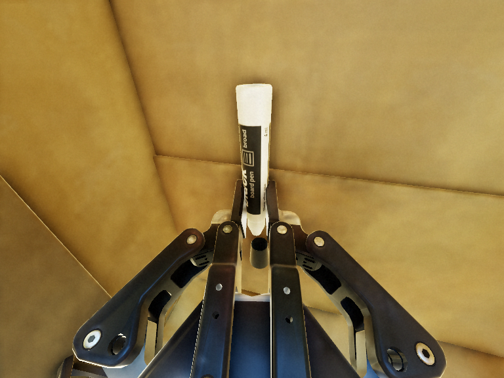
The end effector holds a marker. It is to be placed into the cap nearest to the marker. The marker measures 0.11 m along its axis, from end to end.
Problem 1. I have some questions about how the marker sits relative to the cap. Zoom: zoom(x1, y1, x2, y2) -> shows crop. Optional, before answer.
zoom(190, 180, 290, 280)
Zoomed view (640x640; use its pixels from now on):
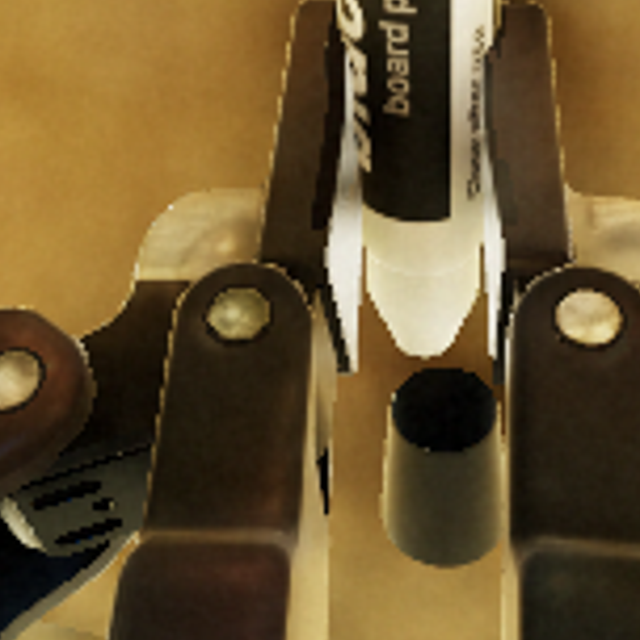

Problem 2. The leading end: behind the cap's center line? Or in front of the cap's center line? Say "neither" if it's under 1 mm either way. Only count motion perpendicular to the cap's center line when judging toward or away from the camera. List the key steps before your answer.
Leading end at (424, 333), cap at (444, 409)
Gap along the axis ≈ 12.8 mm
Pushed straight in, it lands at (425, 396)
Its miss has a component of 13.2 px away from the viewer
Scale that way ≈ 5.72 px/mm
Offset = 13.2 / 5.72 = 2.3 mm
Answer: Behind

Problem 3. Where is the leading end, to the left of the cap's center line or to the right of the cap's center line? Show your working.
Leading end at (424, 333), cap at (444, 409)
Gap along the axis ≈ 12.8 mm
Pushed straight in, it lands at (425, 396)
Its miss has a component of 18.4 px to the left
Scale that way ≈ 7.13 px/mm
Offset = 18.4 / 7.13 = 2.6 mm
Answer: Left

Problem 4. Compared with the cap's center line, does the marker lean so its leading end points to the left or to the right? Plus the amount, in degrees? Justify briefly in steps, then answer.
Leading end at (424, 333)
50 mm back along its center line: (419, 26)
If it were straight, that would be at (417, 19)
The difference has a component of 1.4 px to the right
At about 9.09 px/mm, that's 1.4 / 9.09 = 0.2 mm
Its tail end leans asin(0.2 / 50) = 0° that way
Answer: 0°
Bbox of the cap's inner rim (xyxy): [391, 368, 497, 453]
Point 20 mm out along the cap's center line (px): (443, 307)
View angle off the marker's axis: 41°
